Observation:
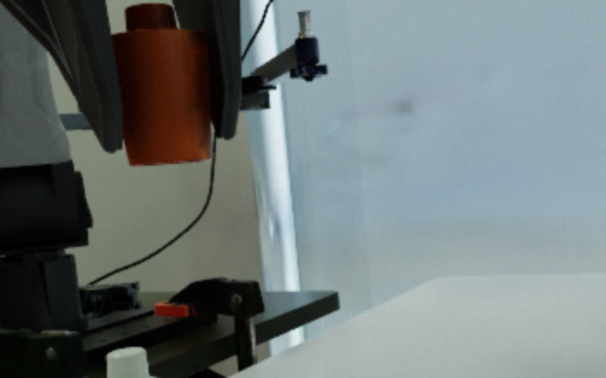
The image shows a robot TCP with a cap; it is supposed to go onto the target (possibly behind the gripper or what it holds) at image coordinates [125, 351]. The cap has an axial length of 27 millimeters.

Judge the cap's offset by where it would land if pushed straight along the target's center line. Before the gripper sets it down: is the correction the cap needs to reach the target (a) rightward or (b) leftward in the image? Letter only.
b
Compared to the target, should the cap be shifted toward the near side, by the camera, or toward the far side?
Toward the near side, 7.4 mm.
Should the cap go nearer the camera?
Yes
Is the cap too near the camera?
No
